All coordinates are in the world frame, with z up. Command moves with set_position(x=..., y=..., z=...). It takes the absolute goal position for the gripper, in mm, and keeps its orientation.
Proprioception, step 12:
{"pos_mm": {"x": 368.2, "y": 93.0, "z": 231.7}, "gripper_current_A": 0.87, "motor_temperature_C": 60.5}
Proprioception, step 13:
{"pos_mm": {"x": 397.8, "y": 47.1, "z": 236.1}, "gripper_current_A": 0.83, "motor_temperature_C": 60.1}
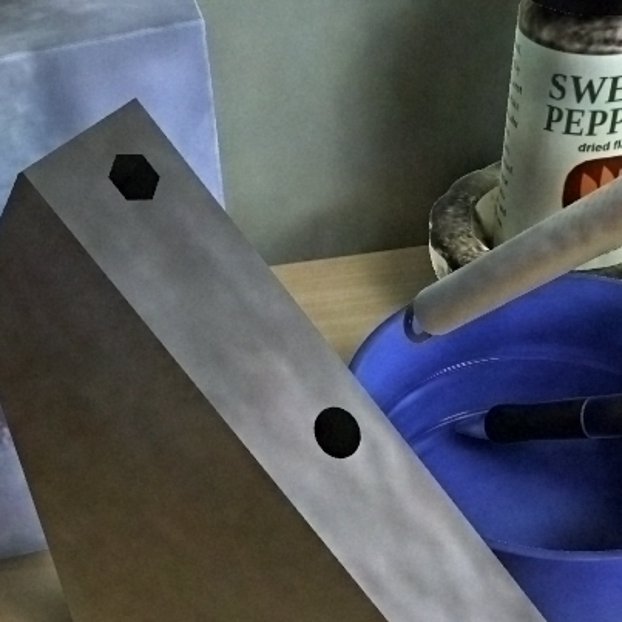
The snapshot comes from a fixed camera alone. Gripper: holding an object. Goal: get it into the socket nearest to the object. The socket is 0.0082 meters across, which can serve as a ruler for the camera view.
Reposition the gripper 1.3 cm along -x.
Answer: set_position(x=384.8, y=47.1, z=236.1)
